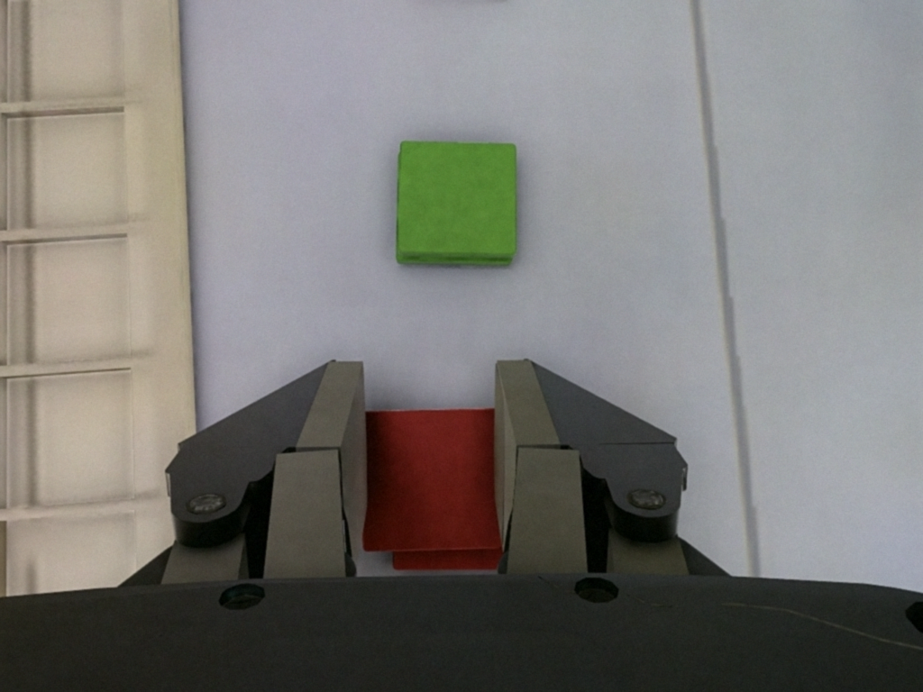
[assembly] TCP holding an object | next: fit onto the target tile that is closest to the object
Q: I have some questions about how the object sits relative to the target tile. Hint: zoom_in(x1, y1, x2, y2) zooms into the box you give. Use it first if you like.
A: zoom_in(310, 290, 620, 600)
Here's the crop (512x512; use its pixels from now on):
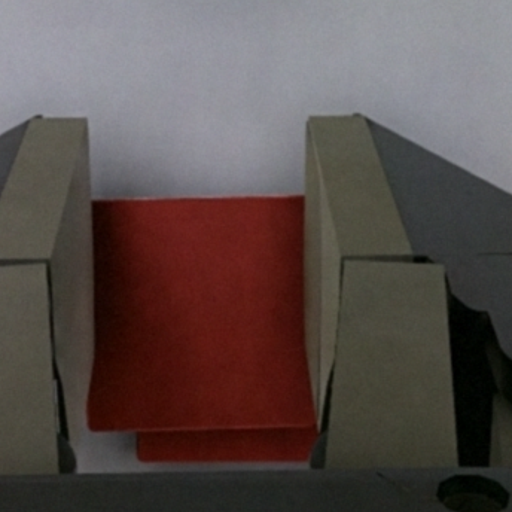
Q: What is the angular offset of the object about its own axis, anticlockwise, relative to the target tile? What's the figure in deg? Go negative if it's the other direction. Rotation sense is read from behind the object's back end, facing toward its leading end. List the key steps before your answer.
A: Across its leading end, its midline runs from (87, 313) to (313, 307)
Matched to the target tile, that would run from (87, 310) to (313, 310)
So it's rolled about 2° anticlockwise
Answer: 2
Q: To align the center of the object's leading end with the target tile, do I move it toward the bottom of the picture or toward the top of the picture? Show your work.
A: Leading end at (200, 310), target tile at (239, 357)
Gap along the axis ≈ 17.7 mm
Pushed straight on, it lands at (200, 312)
Its miss has a component of 45.1 px toward the top of the picture
Scale that way ≈ 8.04 px/mm
Offset = 45.1 / 8.04 = 5.6 mm
Answer: Down
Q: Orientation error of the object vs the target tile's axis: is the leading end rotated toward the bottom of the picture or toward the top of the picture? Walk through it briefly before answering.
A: Leading end at (200, 310)
10 mm back along its center line: (199, 320)
If it were straight, that would be at (200, 309)
The difference has a component of 11.3 px toward the bottom of the picture
At about 9.53 px/mm, that's 11.3 / 9.53 = 1.2 mm
Its back end leans asin(1.2 / 10) = 7° that way, so its leading end points toward the top of the picture
Answer: Up
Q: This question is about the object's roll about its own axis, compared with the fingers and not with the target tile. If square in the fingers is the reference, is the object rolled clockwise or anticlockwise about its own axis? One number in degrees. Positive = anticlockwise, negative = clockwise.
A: 1
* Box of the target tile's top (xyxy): [135, 253, 343, 463]
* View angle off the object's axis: 6°
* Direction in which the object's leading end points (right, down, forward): [-0.03, 0.05, 1.00]
